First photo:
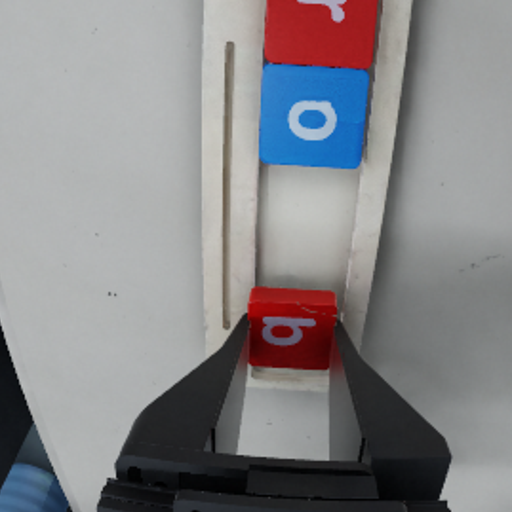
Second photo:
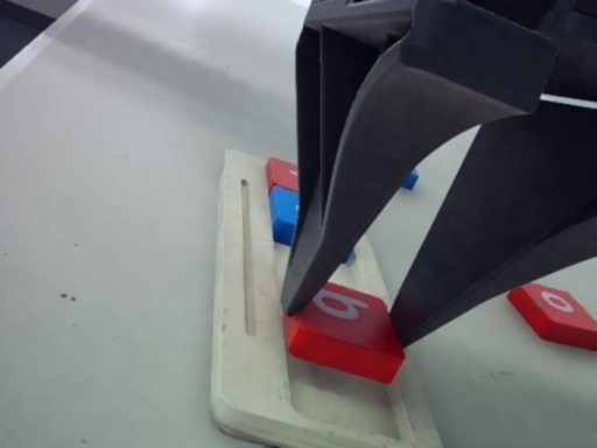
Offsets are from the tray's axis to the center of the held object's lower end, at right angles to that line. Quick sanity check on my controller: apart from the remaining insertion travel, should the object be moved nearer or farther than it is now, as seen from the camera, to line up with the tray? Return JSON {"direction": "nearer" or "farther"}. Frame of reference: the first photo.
{"direction": "nearer"}
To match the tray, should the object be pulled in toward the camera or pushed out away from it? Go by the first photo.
Pulled in
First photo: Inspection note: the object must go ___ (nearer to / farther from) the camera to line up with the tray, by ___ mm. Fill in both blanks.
Nearer to, 17 mm
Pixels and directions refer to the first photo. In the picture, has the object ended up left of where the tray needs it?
Yes
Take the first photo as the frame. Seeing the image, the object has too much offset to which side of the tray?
The left
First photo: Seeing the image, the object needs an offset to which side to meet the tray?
The right
